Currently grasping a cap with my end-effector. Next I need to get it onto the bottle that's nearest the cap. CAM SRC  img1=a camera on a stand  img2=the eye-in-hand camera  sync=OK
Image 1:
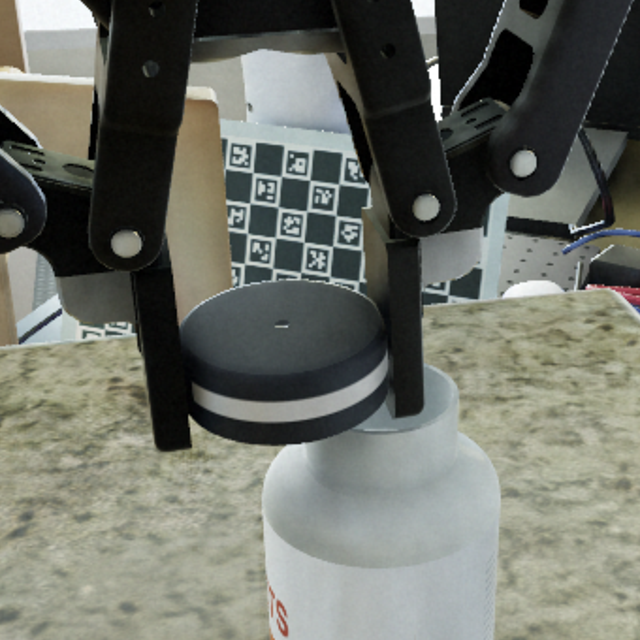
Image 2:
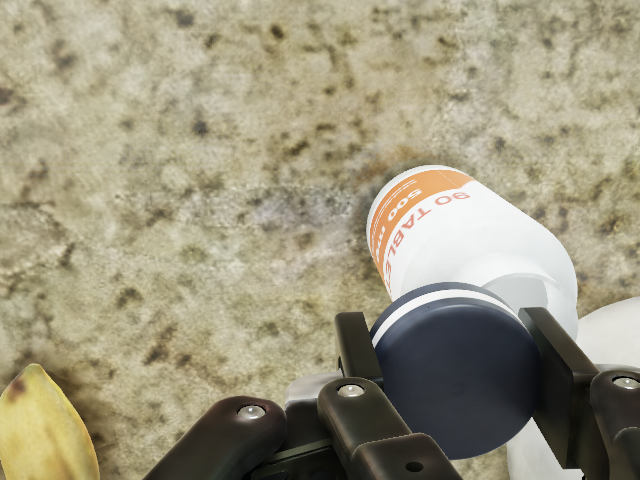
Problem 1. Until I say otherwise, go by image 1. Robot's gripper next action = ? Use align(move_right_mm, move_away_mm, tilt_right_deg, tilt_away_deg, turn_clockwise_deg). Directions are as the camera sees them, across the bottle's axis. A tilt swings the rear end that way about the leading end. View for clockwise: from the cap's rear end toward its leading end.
align(18.6, 6.8, 1, 2, 0)
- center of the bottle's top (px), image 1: [381, 393]
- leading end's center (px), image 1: [287, 388]
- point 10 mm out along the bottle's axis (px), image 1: [381, 349]
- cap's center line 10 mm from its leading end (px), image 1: [283, 344]
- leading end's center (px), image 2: [444, 357]
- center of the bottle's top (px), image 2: [516, 332]
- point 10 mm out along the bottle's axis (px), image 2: [530, 349]
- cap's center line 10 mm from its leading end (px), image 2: [453, 377]
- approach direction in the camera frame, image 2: [-0.06, -0.27, 0.96]
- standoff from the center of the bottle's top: 5.5 mm
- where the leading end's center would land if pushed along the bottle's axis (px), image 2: [439, 347]
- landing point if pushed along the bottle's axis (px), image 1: [288, 413]
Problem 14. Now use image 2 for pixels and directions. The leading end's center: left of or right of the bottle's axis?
left
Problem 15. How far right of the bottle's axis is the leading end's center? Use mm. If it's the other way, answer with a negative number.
-19.5
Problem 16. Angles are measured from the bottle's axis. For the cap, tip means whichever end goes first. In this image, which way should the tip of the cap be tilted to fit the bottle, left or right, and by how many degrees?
Left, 2 degrees
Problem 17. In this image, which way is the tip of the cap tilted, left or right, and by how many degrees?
Right, 2 degrees
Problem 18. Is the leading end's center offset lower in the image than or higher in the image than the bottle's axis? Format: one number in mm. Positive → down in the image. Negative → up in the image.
3.7
